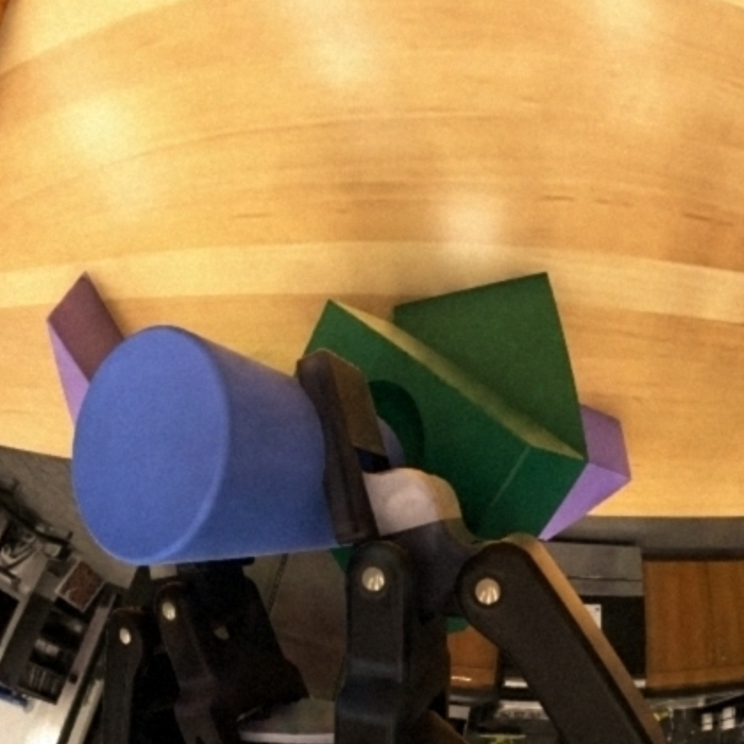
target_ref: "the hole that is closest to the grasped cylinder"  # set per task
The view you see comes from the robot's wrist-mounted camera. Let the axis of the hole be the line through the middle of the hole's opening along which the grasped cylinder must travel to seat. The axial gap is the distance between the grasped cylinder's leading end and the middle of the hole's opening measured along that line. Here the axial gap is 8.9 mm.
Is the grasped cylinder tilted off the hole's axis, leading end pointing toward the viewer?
No
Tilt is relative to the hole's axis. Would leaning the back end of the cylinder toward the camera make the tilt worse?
Yes
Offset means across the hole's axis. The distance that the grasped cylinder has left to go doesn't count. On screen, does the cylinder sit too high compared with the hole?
No
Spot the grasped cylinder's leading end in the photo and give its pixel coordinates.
(342, 475)
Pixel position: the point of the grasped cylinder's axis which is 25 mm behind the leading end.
(296, 467)
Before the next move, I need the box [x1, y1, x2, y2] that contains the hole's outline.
[325, 379, 424, 527]
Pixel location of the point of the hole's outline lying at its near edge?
(424, 459)
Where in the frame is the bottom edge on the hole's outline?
(356, 526)
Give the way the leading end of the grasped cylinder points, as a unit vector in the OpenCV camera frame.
[0.54, 0.22, 0.81]
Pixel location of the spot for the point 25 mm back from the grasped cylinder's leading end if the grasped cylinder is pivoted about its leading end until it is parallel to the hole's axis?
(266, 464)
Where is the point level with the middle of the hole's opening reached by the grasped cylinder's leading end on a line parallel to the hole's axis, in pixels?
(365, 479)
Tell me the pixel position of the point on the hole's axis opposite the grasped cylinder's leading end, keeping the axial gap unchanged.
(346, 448)
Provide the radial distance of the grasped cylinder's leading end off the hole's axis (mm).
7.9 mm
